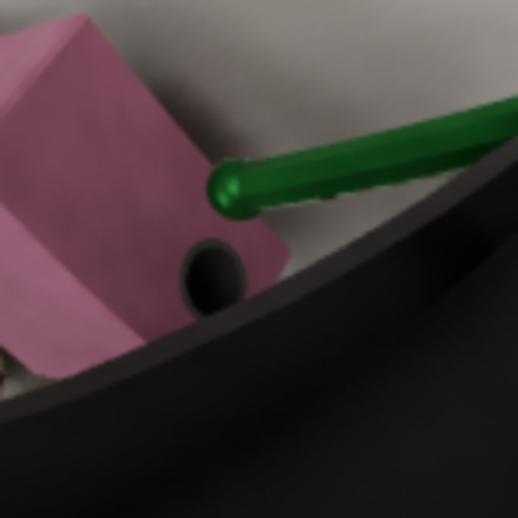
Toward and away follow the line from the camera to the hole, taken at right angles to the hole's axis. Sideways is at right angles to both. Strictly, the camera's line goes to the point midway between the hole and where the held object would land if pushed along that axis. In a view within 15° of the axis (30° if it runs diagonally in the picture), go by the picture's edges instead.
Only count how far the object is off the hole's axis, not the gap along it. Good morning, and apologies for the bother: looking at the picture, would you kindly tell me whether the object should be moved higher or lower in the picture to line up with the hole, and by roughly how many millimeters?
Lower, by 8 mm
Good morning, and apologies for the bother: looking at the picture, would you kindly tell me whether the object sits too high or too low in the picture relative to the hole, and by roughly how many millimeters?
Too high, by 8 mm
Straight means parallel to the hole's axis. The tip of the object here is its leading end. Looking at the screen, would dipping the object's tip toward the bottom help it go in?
No
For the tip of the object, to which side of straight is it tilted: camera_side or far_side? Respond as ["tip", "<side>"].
["tip", "camera_side"]
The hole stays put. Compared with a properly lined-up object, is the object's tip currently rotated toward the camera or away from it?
The tip is rotated 4° toward the camera.
